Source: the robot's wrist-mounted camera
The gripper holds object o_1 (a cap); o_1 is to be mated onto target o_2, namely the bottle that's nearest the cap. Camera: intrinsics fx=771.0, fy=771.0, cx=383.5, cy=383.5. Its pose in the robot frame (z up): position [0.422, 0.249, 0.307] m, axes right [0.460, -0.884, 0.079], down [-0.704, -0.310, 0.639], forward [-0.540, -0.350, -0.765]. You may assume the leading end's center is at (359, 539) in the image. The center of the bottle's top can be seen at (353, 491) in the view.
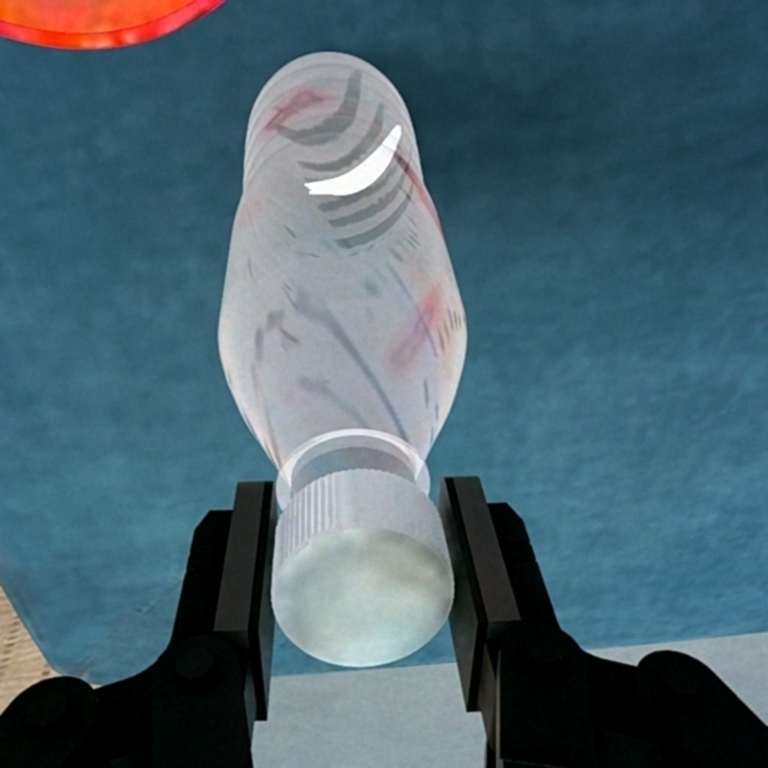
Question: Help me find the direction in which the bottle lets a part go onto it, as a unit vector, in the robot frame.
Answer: [0.00, 0.00, -1.00]

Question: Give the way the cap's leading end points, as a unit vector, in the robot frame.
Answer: [-0.22, -0.12, -0.97]

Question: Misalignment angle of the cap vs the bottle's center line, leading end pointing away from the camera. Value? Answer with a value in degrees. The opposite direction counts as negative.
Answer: 14.3

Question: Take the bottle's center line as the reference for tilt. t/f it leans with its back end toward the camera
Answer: true

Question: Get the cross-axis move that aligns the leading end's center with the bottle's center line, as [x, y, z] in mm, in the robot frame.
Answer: [-0.3, 0.4, 0.0]

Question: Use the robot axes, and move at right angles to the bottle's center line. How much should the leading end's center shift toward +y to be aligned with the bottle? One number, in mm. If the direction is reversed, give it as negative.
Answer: 0.4

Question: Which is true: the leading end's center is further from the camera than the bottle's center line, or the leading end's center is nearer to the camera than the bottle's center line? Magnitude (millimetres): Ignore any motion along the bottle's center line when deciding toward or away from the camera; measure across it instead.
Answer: 0.1 mm nearer
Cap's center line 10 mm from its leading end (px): (361, 572)
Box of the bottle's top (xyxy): [276, 436, 430, 541]
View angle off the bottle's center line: 47.8°
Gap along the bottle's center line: 12.6 mm
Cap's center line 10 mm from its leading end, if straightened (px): (362, 582)
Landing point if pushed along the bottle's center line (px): (356, 491)
